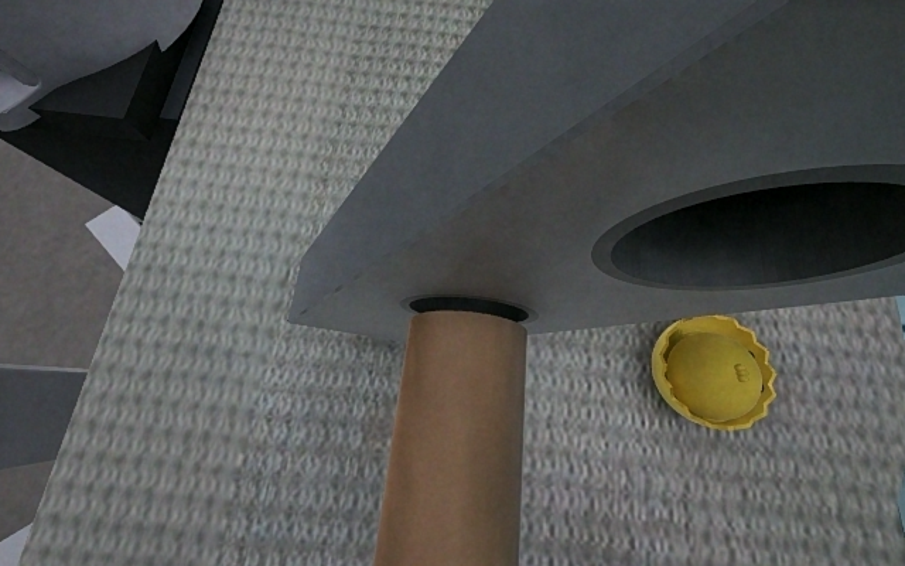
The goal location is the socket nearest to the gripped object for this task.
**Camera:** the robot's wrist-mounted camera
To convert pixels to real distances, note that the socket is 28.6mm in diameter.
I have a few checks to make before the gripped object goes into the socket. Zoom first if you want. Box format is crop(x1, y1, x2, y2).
crop(260, 210, 590, 540)
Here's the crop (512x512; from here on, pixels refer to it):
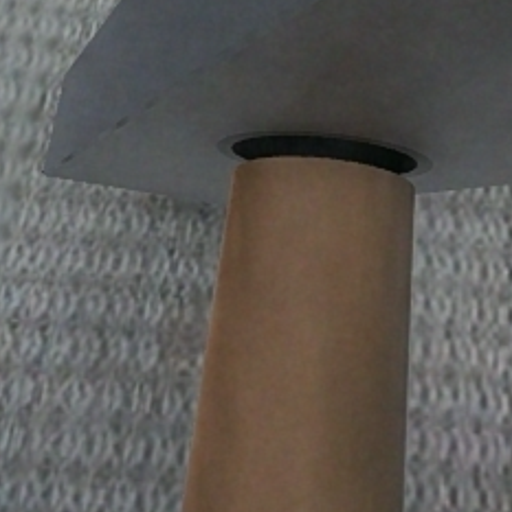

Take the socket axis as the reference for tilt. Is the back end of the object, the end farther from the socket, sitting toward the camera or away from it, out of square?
Toward the camera

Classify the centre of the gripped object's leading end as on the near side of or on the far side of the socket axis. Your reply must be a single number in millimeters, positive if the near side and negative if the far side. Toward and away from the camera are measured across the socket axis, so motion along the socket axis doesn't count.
0.1

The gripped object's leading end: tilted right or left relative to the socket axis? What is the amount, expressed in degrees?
0°

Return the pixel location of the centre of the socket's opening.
(323, 159)

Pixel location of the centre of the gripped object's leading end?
(322, 182)

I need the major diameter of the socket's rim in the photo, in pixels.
186 px

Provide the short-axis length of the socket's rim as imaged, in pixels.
39 px

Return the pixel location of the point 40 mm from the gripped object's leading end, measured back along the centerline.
(295, 481)

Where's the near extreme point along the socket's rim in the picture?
(325, 136)

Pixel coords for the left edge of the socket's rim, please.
(232, 150)

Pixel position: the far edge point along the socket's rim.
(322, 175)

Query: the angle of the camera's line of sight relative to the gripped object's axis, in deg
76°

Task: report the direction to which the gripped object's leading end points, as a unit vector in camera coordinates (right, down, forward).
[0.10, -0.93, 0.34]

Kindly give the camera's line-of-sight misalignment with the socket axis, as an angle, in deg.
78°

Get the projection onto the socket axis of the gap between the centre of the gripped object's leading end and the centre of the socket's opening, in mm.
3.6 mm

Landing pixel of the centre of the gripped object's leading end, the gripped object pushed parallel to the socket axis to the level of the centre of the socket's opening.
(324, 159)

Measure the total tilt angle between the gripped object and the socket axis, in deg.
4°
